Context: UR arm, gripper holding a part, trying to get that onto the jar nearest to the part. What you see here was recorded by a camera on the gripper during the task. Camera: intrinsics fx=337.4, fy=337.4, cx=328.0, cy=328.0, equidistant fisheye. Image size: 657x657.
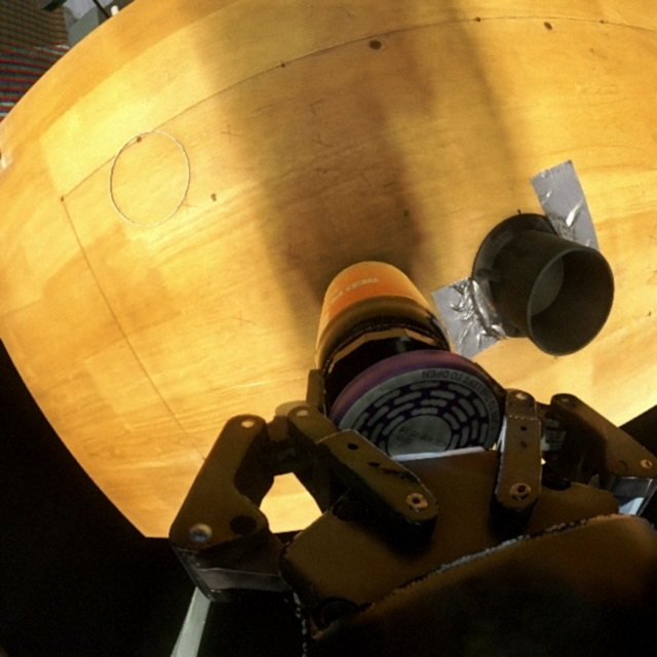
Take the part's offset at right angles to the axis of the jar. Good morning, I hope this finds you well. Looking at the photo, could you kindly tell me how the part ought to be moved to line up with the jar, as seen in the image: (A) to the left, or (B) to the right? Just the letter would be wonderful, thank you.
A
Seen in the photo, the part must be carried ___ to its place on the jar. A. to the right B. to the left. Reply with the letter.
B
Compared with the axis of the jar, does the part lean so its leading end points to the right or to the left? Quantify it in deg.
left, 3 degrees
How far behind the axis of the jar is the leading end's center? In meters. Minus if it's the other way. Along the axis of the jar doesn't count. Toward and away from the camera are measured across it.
0.0023
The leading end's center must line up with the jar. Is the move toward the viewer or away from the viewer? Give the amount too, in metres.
toward, 0.0023 m
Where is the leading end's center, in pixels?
(415, 428)
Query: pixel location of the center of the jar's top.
(392, 400)
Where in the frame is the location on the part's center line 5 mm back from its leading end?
(418, 437)
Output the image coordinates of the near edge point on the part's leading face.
(397, 353)
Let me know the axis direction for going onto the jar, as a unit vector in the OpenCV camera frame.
[0.04, -0.38, 0.92]
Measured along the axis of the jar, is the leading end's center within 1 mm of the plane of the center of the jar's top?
no
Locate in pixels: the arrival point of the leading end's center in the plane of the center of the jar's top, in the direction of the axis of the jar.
(407, 401)
